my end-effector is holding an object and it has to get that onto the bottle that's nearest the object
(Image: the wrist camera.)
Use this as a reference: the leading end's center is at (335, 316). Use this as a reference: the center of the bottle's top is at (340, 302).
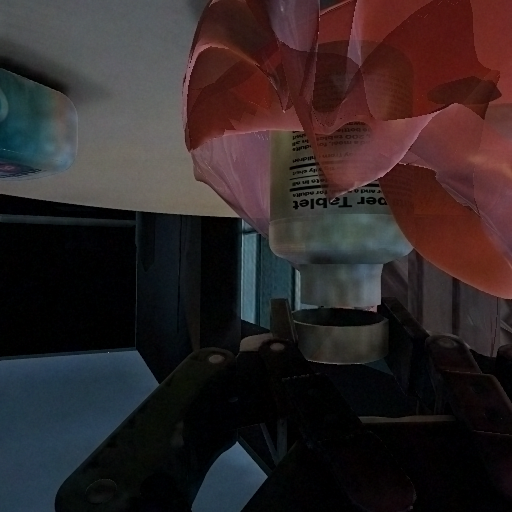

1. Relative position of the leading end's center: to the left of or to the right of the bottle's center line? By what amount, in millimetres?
Left, 1.7 mm
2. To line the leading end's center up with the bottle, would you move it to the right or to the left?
Right
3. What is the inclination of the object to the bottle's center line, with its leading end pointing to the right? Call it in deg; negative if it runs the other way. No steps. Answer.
+0.2
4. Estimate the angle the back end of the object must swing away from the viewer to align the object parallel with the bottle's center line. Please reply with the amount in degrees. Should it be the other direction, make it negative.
-4.0
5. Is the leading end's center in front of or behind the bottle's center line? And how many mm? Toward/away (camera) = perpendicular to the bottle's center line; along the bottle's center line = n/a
Unclear from this view: probably between 5.0 mm in front and 13.0 mm behind. I'd look again from closer, or from another side.
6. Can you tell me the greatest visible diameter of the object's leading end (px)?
104 px
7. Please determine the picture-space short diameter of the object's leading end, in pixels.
20 px
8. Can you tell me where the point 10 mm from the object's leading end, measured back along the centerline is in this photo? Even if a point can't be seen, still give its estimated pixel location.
(335, 341)
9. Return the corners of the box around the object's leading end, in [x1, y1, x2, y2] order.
[285, 307, 388, 327]
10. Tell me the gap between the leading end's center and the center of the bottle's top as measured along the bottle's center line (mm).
5.0 mm
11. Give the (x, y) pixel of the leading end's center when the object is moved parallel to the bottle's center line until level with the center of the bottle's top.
(335, 303)
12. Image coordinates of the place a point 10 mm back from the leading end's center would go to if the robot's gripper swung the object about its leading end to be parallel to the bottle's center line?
(335, 342)
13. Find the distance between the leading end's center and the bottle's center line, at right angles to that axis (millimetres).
3.1 mm
